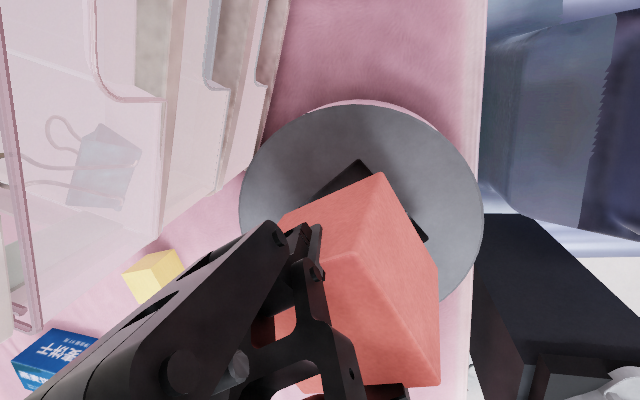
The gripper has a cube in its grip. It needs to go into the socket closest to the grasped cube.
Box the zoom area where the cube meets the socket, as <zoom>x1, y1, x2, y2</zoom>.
<zoom>180, 50, 530, 400</zoom>
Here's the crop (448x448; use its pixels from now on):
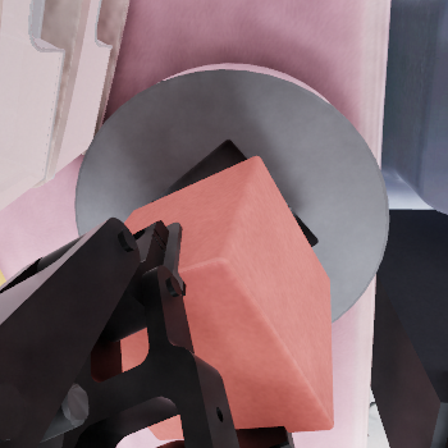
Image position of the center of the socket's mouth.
(220, 231)
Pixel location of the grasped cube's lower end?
(227, 244)
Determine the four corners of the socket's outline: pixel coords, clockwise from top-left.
(127, 221), (228, 137), (320, 241), (213, 309)
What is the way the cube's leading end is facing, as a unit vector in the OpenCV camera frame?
[0.30, -0.47, 0.83]
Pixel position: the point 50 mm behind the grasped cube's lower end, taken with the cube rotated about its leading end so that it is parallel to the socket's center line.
(217, 313)
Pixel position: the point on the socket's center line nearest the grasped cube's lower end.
(214, 259)
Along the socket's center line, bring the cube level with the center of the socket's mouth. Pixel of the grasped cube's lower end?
(230, 216)
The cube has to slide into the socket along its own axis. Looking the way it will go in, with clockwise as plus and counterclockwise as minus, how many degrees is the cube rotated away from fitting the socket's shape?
+11.5°
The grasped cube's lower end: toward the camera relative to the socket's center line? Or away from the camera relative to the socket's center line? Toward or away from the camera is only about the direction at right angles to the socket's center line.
toward
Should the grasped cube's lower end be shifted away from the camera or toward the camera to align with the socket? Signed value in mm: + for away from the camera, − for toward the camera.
9.9
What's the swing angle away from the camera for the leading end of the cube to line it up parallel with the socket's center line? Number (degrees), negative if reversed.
7.6
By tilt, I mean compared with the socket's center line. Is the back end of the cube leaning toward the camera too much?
No
